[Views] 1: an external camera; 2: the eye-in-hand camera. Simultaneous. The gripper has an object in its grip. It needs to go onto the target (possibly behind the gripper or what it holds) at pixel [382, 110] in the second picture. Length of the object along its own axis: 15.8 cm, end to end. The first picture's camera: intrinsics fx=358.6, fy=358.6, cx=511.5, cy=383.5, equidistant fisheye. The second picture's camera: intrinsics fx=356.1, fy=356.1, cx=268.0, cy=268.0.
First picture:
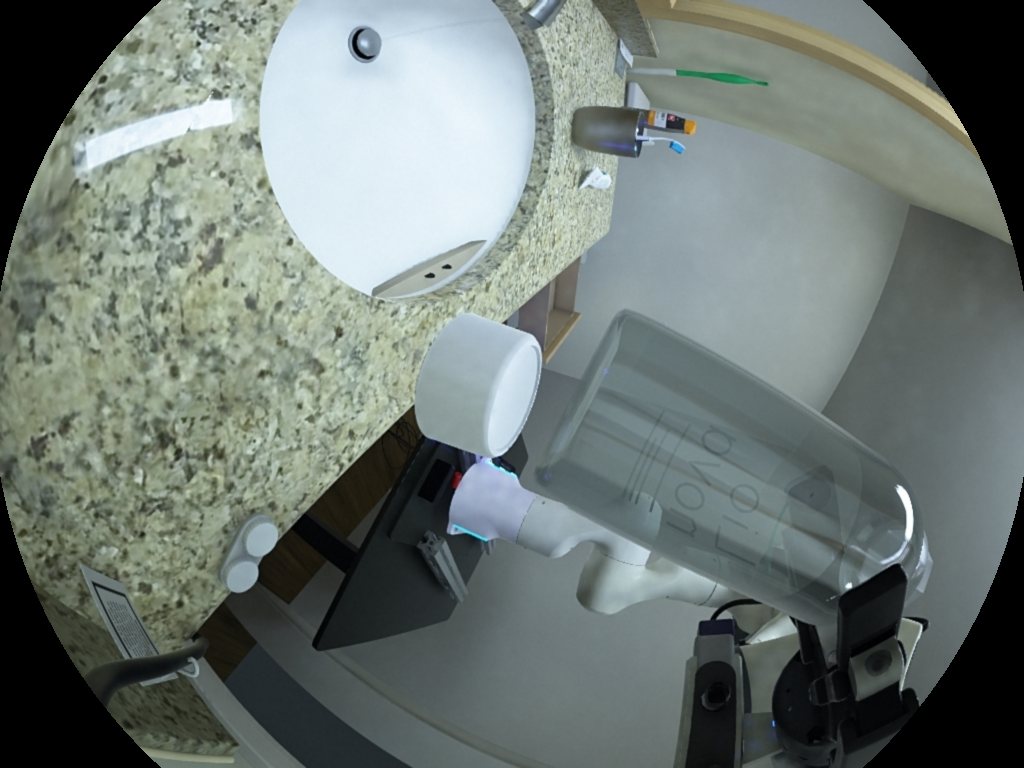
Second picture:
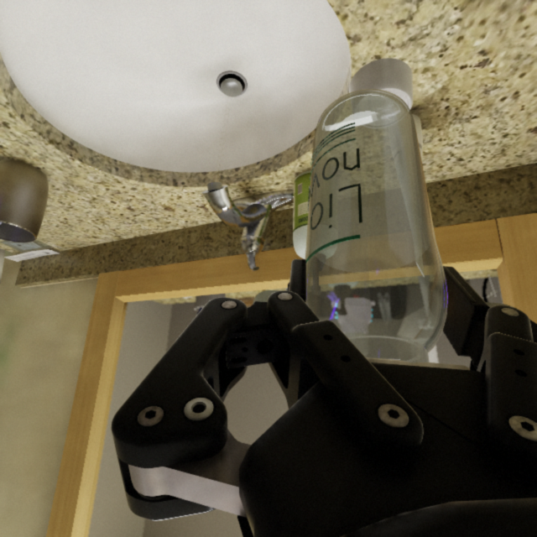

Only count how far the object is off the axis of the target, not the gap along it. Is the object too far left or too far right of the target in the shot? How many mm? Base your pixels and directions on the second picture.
Left, 11.9 mm
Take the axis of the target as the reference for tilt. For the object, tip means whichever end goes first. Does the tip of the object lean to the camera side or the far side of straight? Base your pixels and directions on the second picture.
It leans to the far side, by 11.2°.
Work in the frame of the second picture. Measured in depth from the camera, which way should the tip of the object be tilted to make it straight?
Toward the camera
